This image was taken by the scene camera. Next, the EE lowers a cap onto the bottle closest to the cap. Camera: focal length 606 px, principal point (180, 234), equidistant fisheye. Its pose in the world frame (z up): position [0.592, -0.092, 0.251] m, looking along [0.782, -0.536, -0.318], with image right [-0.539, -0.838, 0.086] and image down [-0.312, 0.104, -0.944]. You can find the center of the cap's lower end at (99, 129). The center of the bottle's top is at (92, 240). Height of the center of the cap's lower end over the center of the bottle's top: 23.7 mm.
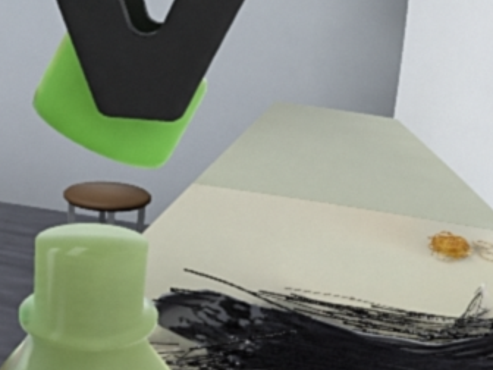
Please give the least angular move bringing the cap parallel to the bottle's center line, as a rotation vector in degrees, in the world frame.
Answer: [-17, 17, 0]
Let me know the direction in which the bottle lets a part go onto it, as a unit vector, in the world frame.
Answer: [0.00, 0.00, -1.00]
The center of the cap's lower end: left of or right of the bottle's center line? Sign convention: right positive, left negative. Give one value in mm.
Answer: +0.4
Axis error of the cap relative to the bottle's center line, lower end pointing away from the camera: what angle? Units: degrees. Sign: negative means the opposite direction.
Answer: +8
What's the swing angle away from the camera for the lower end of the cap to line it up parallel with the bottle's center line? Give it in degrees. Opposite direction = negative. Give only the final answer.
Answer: -8
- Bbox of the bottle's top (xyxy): [35, 222, 148, 261]
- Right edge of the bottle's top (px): (149, 242)
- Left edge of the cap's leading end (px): (31, 99)
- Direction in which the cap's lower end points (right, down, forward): [-0.47, 0.81, 0.36]
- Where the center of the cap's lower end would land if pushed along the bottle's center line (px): (94, 240)
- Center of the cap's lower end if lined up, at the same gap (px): (97, 129)
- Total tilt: 23 degrees
